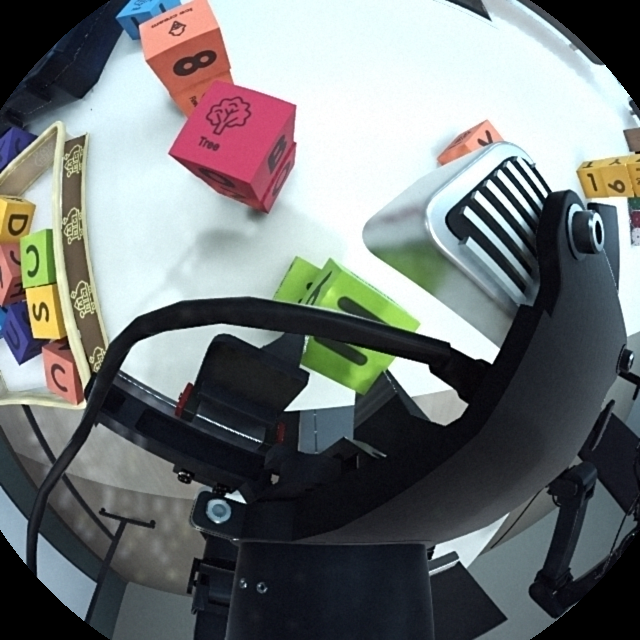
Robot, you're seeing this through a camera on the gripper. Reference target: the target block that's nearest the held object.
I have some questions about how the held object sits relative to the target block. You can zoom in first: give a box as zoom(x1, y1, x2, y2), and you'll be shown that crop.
zoom(150, 110, 420, 380)
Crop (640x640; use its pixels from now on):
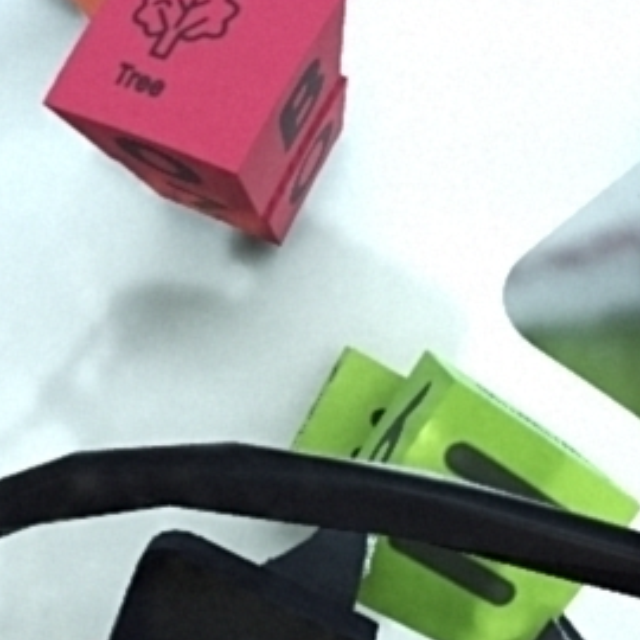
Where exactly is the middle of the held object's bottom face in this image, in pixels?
(451, 471)
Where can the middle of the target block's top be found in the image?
(385, 464)
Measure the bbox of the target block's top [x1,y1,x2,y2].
[267, 345, 501, 574]
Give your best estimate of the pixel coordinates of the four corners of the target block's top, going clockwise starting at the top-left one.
(353, 345), (501, 433), (414, 574), (267, 498)
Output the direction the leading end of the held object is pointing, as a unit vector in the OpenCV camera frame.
[-0.08, -0.35, 0.94]
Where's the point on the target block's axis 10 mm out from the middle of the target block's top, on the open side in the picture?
(388, 472)
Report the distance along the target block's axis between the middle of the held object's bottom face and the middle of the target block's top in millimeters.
Hard to tell when looking along the axis: probably 0 to 17 mm. A look from the side would settle it.
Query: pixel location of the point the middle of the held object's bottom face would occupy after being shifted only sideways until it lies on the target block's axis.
(388, 471)
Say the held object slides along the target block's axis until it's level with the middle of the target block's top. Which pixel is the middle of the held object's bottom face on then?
(445, 464)
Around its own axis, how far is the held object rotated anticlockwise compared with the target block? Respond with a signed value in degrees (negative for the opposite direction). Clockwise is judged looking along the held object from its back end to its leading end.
-1
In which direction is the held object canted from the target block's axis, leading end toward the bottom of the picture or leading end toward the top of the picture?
up
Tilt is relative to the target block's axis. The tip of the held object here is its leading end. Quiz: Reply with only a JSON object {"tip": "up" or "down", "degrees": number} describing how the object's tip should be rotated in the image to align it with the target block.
{"tip": "down", "degrees": 6}
